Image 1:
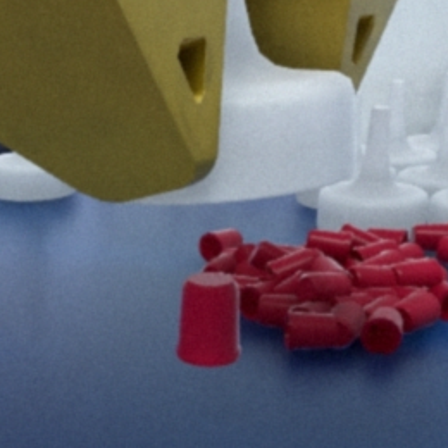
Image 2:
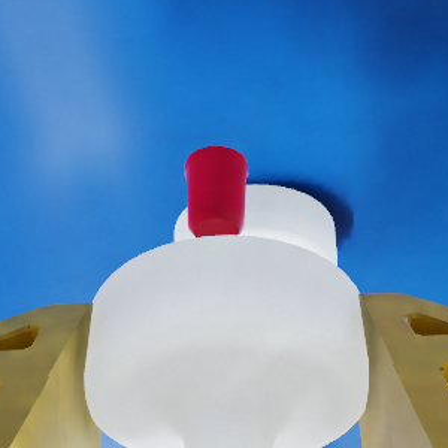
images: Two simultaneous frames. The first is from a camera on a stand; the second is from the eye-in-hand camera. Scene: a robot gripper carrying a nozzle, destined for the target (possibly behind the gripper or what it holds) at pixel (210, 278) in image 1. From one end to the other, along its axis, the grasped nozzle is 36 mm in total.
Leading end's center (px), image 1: (222, 179)
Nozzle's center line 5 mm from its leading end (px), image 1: (220, 138)
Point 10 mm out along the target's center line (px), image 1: (212, 201)
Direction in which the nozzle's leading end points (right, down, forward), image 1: [0.10, 0.94, 0.32]
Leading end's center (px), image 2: (228, 321)
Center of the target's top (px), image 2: (216, 231)
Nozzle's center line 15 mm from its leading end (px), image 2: (229, 437)
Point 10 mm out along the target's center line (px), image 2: (215, 300)
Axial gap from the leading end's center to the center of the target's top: 12.6 mm
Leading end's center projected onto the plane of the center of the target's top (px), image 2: (228, 233)
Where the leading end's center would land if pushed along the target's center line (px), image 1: (219, 276)

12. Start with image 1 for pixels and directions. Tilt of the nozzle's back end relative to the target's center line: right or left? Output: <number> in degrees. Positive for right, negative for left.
-5

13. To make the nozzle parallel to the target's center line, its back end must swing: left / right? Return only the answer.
Right

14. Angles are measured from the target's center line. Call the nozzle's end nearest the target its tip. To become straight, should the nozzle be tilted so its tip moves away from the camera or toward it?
It should be tilted so its tip moves away from the camera.

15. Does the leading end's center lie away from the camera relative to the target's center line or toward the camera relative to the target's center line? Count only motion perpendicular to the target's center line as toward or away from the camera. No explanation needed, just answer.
Away

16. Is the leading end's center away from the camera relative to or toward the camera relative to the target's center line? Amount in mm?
Away, 1.1 mm
